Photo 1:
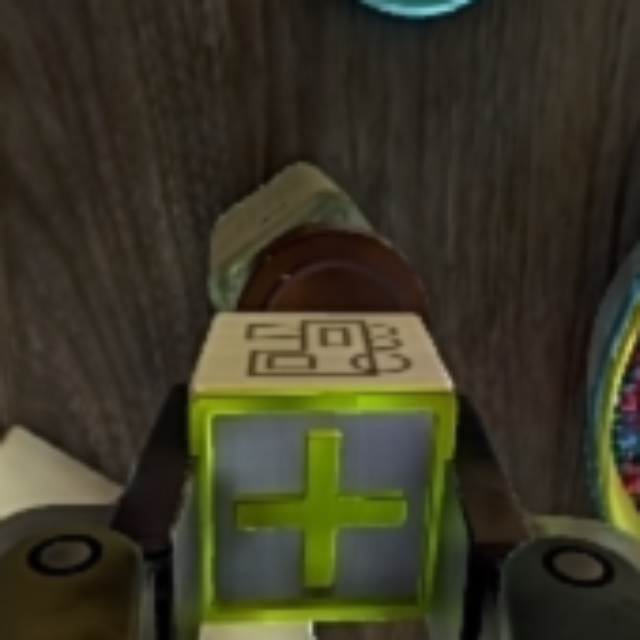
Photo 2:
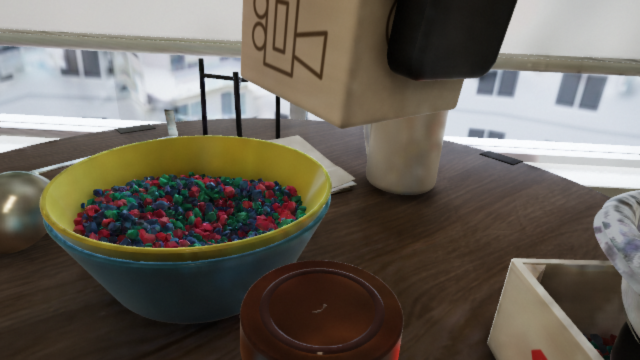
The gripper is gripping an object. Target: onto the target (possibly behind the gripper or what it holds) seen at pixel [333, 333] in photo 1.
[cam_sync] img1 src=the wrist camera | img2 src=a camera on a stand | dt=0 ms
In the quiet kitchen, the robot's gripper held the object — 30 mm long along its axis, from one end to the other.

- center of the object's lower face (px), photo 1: (316, 408)
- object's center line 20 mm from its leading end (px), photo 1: (318, 472)
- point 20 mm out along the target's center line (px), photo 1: (346, 363)
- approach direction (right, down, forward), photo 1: [-0.14, -0.30, 0.94]
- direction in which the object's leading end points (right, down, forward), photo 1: [-0.04, -0.31, 0.95]
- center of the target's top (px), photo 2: (322, 304)
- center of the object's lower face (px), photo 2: (347, 94)
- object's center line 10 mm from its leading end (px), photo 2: (355, 38)
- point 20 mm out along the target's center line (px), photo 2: (327, 242)
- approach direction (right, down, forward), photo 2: [-0.05, 0.92, 0.40]
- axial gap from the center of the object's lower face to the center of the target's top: 60.6 mm
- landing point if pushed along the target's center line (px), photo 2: (327, 340)
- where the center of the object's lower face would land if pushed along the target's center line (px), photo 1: (284, 300)
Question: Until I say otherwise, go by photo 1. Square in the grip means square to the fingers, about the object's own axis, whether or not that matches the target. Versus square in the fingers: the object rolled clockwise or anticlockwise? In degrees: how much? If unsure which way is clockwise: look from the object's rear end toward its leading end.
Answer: 2 degrees anticlockwise
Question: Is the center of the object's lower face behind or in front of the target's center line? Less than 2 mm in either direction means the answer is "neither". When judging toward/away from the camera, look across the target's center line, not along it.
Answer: in front
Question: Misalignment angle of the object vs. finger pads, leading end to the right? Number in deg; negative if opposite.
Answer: -1
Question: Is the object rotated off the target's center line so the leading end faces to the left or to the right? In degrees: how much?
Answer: 5 degrees right
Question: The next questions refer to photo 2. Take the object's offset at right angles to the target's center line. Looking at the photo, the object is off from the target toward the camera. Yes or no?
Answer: Yes
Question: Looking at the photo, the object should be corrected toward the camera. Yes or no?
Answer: No
